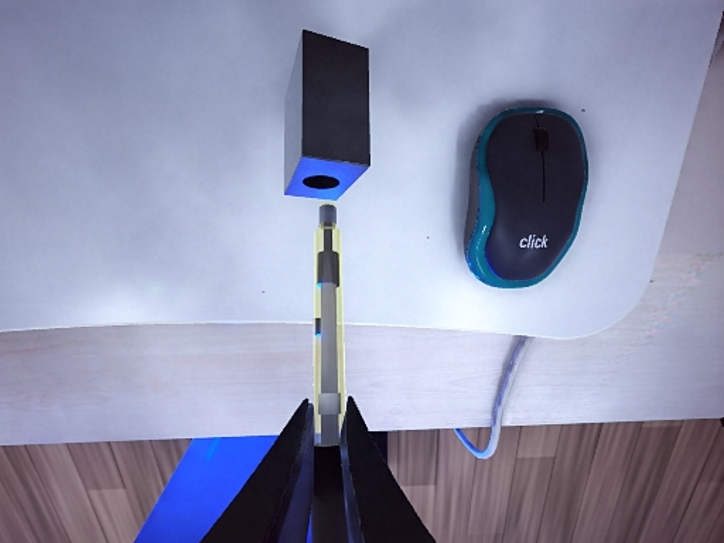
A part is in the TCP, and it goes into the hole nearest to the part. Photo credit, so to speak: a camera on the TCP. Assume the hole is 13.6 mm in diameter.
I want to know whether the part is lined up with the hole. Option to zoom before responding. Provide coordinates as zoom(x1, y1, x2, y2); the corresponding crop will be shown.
zoom(240, 150, 390, 300)
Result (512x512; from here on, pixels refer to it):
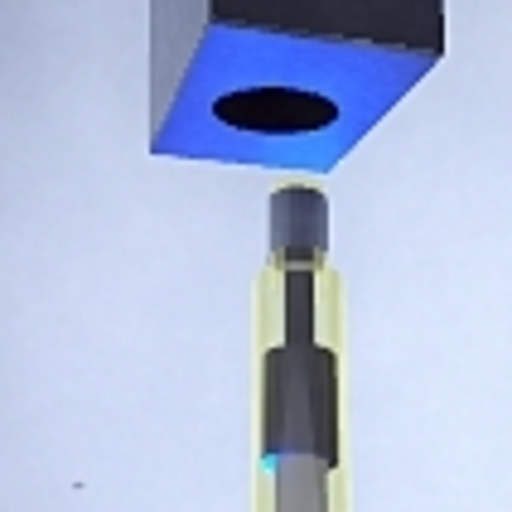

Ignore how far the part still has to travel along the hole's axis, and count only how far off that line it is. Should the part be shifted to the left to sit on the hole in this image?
Yes

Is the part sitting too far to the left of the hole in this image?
No

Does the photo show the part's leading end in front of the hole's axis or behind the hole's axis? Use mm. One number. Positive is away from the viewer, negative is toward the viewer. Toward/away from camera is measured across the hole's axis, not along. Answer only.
1

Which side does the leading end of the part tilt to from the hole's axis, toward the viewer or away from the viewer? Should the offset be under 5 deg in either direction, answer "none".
away

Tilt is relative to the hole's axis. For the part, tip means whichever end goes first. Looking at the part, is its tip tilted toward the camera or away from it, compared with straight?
away

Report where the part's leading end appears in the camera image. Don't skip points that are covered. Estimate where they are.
[297, 190]

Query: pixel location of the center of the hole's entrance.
[276, 111]

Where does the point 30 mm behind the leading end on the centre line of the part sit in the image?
[300, 453]

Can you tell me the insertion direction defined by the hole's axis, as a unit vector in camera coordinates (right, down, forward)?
[-0.01, -0.99, 0.10]

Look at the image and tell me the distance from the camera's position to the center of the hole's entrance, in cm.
12.6 cm

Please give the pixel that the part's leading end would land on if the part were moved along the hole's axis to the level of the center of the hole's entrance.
[297, 115]

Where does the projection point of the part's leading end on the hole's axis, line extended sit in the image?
[276, 187]
